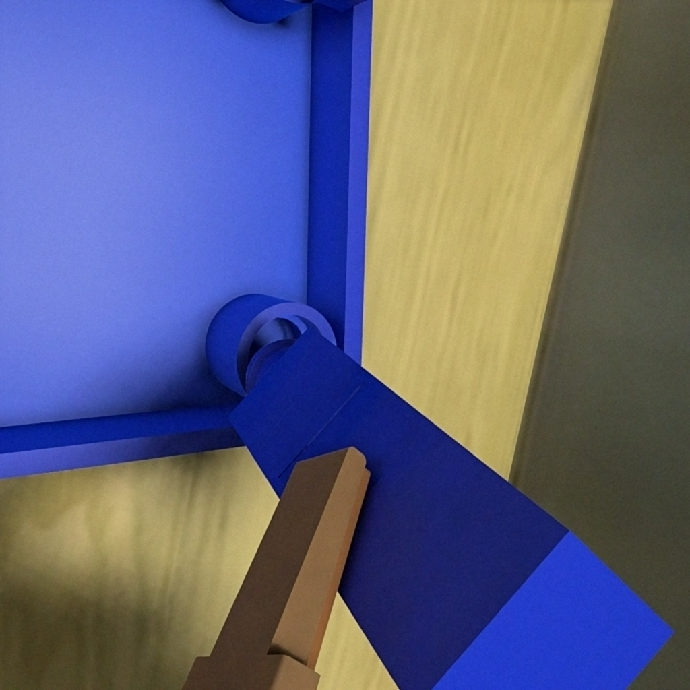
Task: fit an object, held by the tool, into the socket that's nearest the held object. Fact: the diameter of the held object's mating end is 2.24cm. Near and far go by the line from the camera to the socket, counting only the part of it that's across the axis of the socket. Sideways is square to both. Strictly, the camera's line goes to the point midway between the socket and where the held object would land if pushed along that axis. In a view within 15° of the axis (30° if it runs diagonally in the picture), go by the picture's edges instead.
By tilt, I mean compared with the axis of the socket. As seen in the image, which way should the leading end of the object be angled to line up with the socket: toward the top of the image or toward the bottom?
bottom
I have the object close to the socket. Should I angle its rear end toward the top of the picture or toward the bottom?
Top
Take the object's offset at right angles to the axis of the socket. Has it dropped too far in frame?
Yes
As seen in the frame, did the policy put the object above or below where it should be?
Below
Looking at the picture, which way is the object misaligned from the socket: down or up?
Down
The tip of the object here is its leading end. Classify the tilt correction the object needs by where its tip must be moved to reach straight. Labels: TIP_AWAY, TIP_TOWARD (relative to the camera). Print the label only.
TIP_TOWARD
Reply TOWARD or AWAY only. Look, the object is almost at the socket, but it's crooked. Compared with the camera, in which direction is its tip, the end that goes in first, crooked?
AWAY
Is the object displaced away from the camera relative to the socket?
No
